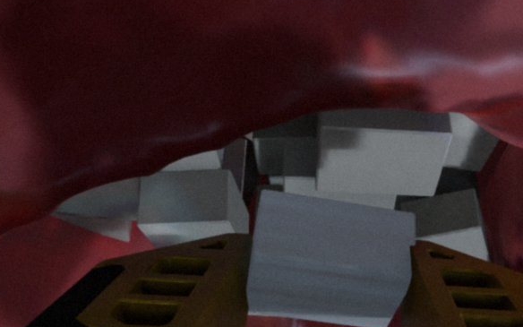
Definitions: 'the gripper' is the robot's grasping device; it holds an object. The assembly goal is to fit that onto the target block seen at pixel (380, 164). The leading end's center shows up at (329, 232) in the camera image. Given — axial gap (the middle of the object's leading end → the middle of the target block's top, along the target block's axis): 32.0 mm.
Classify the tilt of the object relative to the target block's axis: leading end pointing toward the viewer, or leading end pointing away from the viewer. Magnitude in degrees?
Toward, 1.4°

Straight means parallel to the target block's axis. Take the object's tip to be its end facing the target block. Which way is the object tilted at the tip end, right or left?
Right

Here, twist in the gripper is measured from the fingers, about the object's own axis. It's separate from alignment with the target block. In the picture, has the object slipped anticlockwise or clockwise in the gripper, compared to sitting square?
clockwise

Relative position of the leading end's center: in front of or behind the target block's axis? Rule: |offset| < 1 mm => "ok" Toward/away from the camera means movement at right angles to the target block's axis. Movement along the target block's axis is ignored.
In front

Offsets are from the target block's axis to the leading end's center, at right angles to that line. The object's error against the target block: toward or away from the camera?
Toward

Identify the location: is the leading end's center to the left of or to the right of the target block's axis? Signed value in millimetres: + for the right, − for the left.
-14.0

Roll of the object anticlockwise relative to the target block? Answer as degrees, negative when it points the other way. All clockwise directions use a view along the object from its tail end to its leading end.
-6.6

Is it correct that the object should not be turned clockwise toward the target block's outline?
Yes
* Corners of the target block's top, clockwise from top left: (320, 126), (454, 134), (434, 198), (314, 192)
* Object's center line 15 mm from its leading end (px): (325, 286)
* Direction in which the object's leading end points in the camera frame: [0.04, -0.84, 0.55]
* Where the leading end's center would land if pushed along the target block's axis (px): (328, 135)
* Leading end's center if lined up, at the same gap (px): (386, 259)
